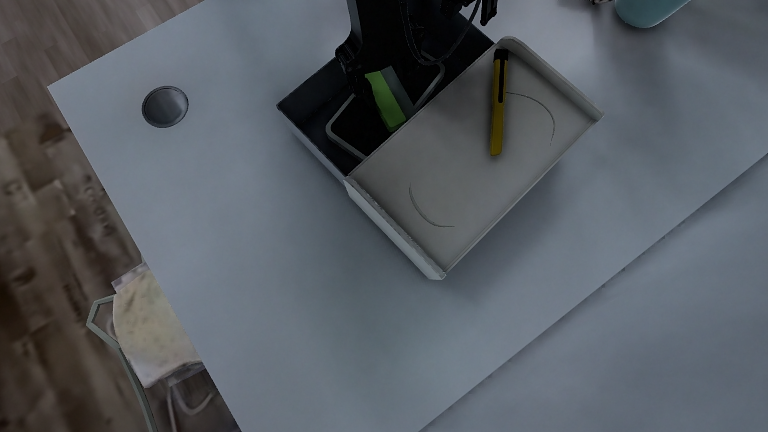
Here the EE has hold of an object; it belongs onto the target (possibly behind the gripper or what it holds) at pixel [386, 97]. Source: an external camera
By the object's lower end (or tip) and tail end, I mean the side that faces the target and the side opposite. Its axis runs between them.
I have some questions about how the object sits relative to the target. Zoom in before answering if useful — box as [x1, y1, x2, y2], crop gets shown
[260, 0, 480, 220]
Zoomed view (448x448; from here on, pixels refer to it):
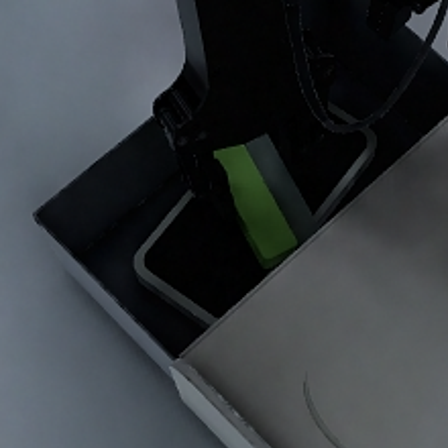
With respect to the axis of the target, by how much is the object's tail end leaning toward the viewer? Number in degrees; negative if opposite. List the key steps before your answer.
If it were straight, the object would be seen about 32° from end-on
It's seen about 27° from end-on
Its tail end leans 32 - 27 = 5° toward the viewer, so its lower end points away from the viewer
Answer: +5
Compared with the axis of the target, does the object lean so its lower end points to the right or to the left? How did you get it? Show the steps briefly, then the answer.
Lower end at (258, 193)
10 mm back along its center line: (259, 185)
If it were straight, that would be at (258, 184)
The difference has a component of 0.7 px to the right
At about 1.73 px/mm, that's 0.7 / 1.73 = 0.4 mm
Its tail end leans asin(0.4 / 10) = 2° that way, so its lower end points to the left
Answer: Left
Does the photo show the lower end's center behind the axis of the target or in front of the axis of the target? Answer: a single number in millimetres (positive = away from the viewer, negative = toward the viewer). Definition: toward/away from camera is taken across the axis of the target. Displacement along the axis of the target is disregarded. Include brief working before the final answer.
Lower end at (258, 193), target at (257, 199)
Gap along the axis ≈ 7.4 mm
Pushed straight on, it lands at (258, 200)
Its miss has a component of 1.3 px toward the viewer
Scale that way ≈ 1.51 px/mm
Offset = 1.3 / 1.51 = 0.9 mm
Answer: -0.9
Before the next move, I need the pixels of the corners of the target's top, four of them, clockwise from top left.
(285, 71), (385, 136), (227, 338), (123, 265)
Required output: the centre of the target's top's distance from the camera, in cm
41.5 cm
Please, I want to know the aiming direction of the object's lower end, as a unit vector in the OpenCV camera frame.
[-0.05, 0.10, 0.99]
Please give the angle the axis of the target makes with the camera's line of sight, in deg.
32 deg
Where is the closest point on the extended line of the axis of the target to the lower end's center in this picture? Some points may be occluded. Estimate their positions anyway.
(257, 192)
